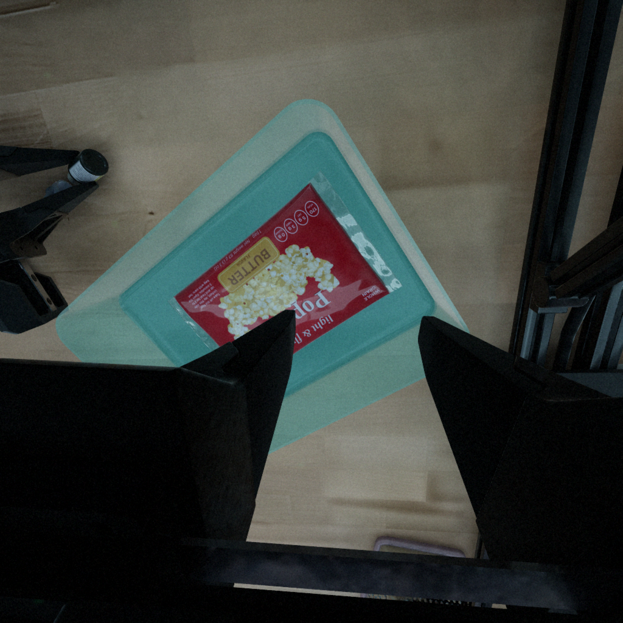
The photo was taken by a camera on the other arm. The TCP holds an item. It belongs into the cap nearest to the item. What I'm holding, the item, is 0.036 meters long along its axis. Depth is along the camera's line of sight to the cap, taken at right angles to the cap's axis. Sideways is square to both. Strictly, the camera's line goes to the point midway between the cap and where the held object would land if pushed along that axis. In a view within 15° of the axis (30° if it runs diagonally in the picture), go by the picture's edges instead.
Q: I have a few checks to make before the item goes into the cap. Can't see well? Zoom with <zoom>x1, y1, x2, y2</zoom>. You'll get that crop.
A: <zoom>20, 120, 130, 230</zoom>
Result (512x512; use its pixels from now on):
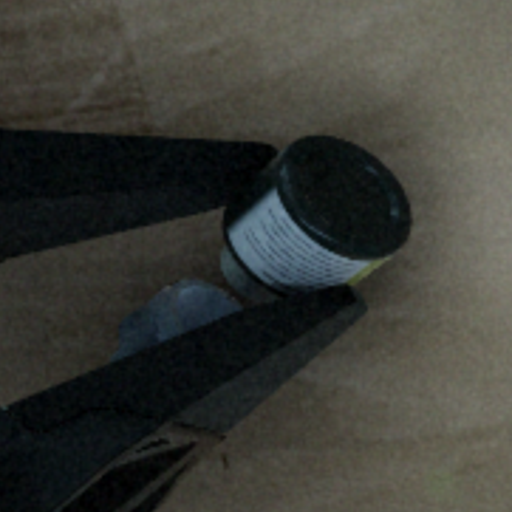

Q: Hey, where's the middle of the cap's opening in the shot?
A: (219, 328)

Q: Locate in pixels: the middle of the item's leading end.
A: (257, 272)

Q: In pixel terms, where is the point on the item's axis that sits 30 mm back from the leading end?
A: (334, 208)

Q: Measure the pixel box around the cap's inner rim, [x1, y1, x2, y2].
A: [177, 286, 259, 370]

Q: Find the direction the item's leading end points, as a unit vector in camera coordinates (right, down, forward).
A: [-0.82, 0.11, 0.56]

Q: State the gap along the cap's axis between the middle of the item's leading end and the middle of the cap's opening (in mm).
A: 12.1 mm

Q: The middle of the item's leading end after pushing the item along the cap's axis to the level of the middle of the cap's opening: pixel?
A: (203, 296)

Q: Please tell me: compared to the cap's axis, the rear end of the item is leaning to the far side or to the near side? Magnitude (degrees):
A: Near side, 22°

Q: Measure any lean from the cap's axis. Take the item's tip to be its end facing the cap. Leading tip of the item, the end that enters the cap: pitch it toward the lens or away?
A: Toward the lens

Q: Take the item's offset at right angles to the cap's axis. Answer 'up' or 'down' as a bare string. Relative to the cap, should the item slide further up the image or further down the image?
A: down

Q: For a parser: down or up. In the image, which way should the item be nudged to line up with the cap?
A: down

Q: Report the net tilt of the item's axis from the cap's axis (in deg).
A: 22°
